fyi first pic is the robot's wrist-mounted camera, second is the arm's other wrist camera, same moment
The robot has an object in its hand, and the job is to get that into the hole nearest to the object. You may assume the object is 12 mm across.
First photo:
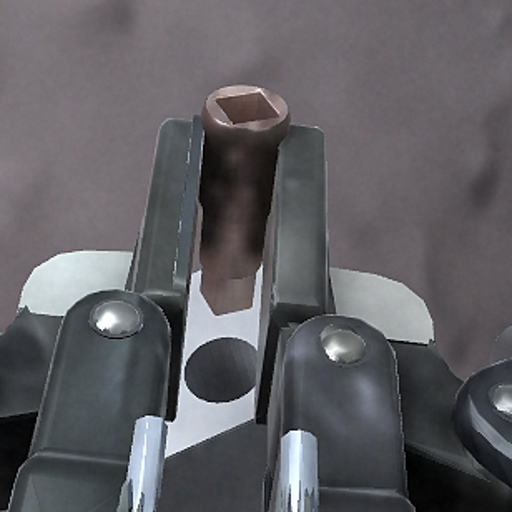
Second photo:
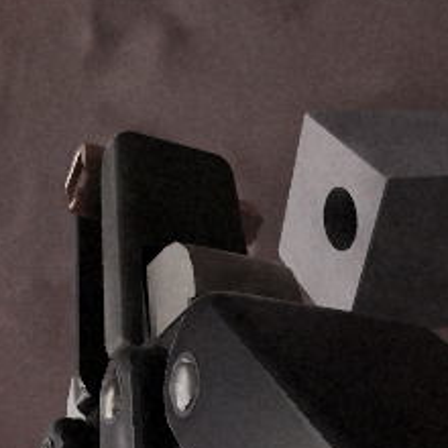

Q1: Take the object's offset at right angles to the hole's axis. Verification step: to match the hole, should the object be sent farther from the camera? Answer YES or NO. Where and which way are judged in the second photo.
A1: YES
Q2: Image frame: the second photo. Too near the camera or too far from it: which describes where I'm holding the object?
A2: Too near the camera.
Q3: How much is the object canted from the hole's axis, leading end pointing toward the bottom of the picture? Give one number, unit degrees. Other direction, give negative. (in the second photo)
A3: +17
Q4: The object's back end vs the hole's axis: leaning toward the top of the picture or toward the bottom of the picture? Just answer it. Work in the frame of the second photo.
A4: up
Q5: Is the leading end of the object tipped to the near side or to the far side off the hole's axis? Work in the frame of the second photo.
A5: far side
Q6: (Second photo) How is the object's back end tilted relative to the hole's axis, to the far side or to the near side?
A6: near side
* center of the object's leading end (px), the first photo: [225, 300]
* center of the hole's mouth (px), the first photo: [223, 369]
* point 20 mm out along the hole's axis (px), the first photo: [199, 293]
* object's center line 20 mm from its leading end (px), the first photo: [237, 192]
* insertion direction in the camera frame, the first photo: [0.20, 0.69, 0.70]
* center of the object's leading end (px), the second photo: [253, 225]
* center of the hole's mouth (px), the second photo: [339, 219]
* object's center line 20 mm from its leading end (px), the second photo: [153, 198]
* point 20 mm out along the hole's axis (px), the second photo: [248, 225]
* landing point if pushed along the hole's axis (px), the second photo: [353, 218]
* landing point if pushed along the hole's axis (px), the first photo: [249, 382]
